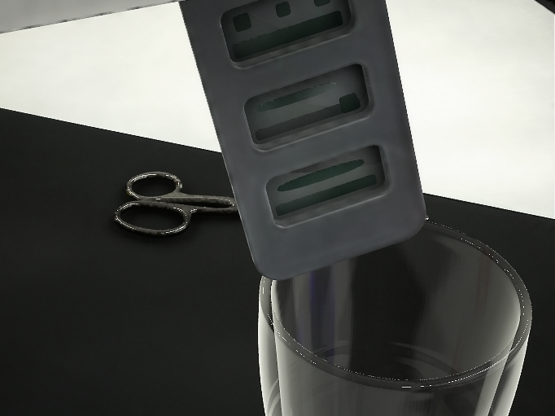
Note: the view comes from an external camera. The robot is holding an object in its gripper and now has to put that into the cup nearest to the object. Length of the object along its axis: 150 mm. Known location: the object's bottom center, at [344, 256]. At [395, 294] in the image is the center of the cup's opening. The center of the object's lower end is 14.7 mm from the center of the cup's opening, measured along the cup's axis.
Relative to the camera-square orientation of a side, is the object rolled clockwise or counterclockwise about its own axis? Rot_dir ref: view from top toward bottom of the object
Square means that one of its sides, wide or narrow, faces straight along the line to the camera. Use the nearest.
counterclockwise

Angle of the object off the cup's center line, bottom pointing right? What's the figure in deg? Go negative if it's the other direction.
+14

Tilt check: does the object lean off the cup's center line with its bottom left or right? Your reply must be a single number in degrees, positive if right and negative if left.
+14

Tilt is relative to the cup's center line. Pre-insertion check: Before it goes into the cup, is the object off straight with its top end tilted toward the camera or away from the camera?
Its top end is tilted 2° away from the camera.

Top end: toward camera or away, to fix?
toward

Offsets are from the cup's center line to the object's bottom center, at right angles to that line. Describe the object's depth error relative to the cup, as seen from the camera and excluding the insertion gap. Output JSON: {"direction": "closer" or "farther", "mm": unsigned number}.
{"direction": "closer", "mm": 4}

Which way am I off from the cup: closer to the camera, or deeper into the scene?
Closer to the camera.

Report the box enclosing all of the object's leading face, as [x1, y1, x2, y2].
[269, 229, 420, 285]

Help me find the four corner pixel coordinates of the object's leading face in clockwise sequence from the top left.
[269, 277], [414, 229], [420, 236], [273, 285]

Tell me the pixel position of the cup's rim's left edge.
[271, 284]

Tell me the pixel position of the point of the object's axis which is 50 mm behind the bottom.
[307, 99]

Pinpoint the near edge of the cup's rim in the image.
[391, 379]

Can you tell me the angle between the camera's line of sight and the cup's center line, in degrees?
51°

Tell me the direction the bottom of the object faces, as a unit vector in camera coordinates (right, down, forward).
[0.24, 0.82, 0.51]

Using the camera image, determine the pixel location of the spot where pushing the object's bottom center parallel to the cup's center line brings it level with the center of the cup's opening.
[342, 297]

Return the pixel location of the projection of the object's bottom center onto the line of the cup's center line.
[399, 253]

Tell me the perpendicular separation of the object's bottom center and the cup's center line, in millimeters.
15 mm
